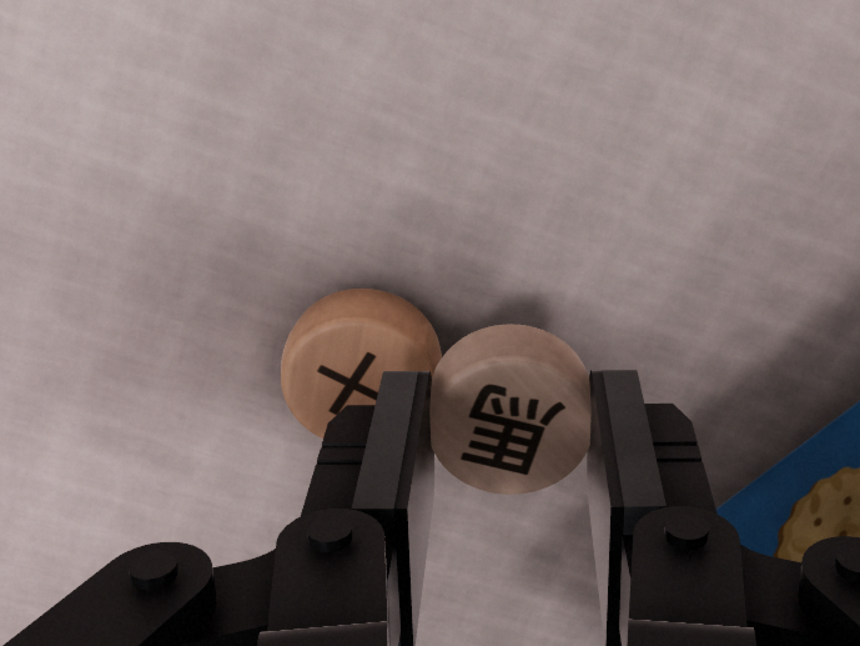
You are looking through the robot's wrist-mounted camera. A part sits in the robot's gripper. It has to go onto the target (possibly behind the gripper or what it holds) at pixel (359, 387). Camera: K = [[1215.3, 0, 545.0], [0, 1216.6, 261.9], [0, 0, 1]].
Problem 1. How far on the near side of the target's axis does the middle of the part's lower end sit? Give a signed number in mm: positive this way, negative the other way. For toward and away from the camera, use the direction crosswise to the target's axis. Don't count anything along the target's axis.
+3.8

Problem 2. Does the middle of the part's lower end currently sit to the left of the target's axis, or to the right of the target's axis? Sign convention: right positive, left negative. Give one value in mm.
+23.2

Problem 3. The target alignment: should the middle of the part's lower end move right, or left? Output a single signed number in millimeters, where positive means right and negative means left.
-23.2

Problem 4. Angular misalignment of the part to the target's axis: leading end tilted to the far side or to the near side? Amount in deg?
Far side, 1°

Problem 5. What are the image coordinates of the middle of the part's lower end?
[510, 390]

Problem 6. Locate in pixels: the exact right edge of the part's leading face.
[590, 397]

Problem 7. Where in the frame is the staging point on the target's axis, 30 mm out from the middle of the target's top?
[334, 513]

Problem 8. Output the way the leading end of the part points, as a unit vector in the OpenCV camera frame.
[-0.03, -0.46, 0.89]

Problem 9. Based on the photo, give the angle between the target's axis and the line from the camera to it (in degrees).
34°

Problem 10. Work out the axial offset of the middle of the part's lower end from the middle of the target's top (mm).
3.0 mm

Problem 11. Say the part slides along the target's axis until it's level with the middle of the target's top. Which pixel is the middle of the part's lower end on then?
[510, 379]

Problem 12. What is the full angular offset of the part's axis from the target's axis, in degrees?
1°
